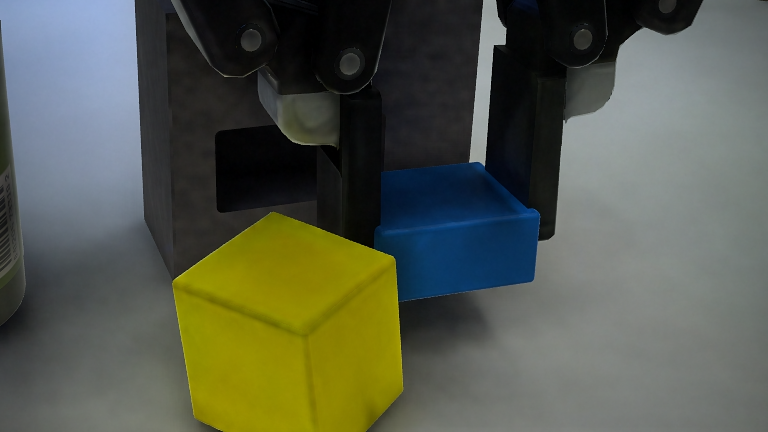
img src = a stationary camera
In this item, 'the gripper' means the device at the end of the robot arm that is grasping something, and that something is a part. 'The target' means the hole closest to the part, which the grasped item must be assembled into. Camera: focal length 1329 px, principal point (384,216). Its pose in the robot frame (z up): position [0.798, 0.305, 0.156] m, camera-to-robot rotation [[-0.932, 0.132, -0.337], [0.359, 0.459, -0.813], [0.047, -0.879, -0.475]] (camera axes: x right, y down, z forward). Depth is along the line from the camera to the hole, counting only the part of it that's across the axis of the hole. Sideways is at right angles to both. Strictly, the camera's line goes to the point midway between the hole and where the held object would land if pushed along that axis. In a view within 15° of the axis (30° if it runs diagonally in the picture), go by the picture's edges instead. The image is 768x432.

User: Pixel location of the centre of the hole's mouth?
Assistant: (302,162)

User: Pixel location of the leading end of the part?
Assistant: (405,201)

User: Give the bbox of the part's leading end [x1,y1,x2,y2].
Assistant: [328, 159, 481, 245]

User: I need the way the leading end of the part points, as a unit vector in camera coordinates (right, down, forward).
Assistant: [-0.37, -0.40, 0.84]

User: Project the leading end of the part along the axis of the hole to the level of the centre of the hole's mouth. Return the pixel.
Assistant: (386,178)

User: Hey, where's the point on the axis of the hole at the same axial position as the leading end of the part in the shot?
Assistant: (319,185)

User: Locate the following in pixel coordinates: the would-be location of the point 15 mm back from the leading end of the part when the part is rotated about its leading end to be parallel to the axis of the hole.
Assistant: (432,234)

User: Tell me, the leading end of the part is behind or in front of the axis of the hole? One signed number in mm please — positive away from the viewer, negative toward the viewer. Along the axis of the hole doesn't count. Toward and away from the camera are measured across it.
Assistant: 16.9

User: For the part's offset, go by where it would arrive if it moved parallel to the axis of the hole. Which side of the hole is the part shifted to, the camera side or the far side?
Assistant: The far side, 16.9 mm.

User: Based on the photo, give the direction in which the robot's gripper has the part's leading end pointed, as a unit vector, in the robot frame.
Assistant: [0.00, -1.00, -0.07]

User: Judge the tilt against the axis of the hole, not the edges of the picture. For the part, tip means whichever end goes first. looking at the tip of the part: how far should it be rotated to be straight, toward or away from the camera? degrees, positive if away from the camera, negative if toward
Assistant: -3°

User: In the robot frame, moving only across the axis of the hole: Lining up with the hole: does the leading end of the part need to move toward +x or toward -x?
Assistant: +x

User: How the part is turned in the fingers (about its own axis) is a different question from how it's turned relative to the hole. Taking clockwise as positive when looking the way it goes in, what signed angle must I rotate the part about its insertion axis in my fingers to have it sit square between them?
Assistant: -2°

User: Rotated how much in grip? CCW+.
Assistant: -2°

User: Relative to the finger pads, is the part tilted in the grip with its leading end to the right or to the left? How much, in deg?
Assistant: 2 degrees left

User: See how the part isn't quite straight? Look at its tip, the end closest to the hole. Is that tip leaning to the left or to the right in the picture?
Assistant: Left

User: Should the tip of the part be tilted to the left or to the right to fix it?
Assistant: The tip should be tilted to the right.

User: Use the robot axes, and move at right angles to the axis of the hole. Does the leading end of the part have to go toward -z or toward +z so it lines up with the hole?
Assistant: +z

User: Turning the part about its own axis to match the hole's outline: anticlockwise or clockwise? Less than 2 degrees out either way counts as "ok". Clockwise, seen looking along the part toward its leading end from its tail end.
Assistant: ok

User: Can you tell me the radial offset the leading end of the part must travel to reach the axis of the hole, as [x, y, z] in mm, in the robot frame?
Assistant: [20.0, 0.0, 6.6]

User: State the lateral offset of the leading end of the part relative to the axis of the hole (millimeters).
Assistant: 21.0
